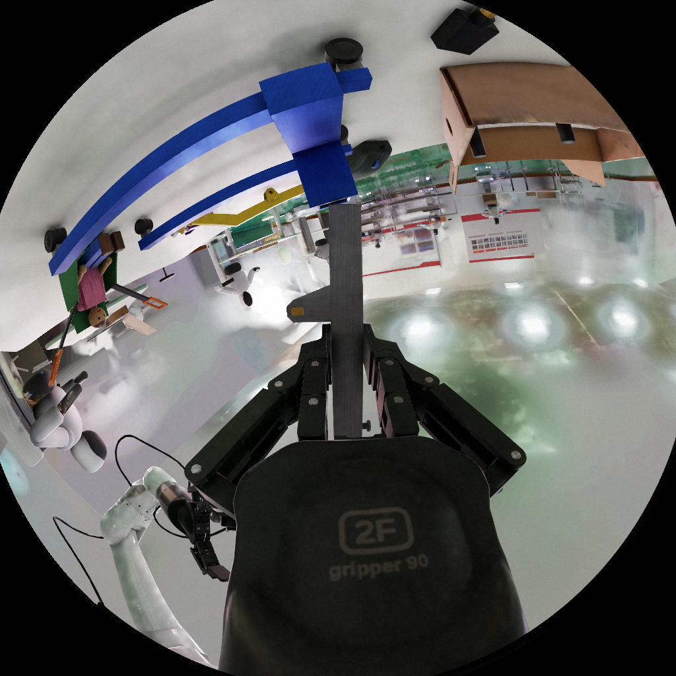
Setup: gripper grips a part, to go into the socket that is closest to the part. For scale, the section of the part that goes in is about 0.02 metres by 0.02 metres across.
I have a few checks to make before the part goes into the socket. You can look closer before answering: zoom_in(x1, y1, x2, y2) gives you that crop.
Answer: zoom_in(260, 140, 440, 320)
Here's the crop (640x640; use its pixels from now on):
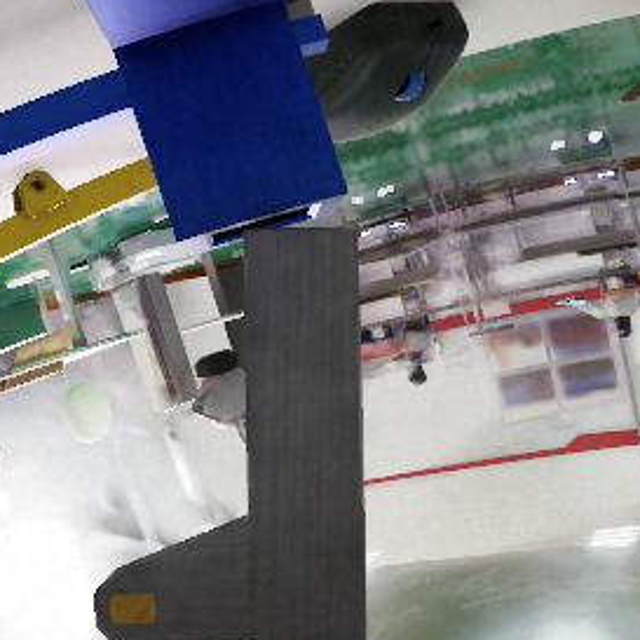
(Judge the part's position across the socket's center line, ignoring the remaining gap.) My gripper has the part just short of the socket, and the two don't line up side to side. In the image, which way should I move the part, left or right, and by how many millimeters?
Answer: Left, 5 mm
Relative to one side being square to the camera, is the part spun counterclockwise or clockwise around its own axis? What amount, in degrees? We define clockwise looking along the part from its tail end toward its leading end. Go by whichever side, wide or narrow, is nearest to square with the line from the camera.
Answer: clockwise, 3 degrees
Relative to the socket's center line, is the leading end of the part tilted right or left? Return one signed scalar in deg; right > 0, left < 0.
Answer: 15
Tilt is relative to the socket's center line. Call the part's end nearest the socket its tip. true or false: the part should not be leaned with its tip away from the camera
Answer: true
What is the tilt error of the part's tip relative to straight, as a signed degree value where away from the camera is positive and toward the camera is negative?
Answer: +15°
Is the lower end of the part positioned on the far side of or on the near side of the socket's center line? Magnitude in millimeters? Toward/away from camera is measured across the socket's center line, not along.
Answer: Unclear from this view: probably between 19 mm to the near side and 1 mm to the near side. I'd look again from closer, or from another side.
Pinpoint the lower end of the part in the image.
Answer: (298, 244)
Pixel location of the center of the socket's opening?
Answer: (262, 226)
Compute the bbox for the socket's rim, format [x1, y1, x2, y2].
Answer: [207, 204, 318, 246]
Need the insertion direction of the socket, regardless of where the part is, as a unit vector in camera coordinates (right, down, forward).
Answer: [-0.29, -0.87, -0.40]
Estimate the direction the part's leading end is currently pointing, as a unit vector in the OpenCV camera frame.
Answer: [-0.02, -0.98, -0.18]
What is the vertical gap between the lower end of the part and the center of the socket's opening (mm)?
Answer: 6 mm
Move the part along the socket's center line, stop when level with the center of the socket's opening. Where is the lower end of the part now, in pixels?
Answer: (288, 212)
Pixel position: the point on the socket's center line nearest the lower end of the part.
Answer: (271, 255)
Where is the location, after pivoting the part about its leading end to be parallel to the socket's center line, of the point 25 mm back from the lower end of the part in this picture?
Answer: (336, 369)
